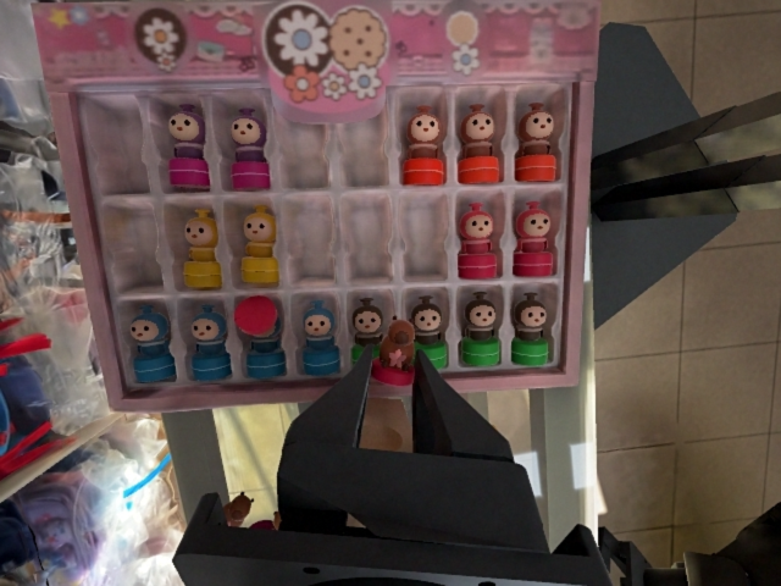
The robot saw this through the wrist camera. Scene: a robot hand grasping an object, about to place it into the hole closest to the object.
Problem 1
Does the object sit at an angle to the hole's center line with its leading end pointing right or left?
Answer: left
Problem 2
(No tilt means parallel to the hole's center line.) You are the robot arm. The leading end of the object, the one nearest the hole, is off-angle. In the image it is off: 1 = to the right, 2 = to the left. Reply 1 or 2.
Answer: 2
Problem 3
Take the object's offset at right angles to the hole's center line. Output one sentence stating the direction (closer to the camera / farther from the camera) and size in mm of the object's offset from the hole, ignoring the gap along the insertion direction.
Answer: The object is 2.5 mm closer to the camera.
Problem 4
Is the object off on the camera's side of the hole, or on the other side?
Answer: the camera's side
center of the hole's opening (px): (377, 438)
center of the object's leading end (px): (391, 376)
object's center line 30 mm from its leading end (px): (403, 319)
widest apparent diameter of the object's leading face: 45 px
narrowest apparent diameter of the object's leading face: 18 px
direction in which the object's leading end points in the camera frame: [-0.19, 0.97, 0.17]
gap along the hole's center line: 0.0358 m
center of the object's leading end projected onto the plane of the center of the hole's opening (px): (382, 441)
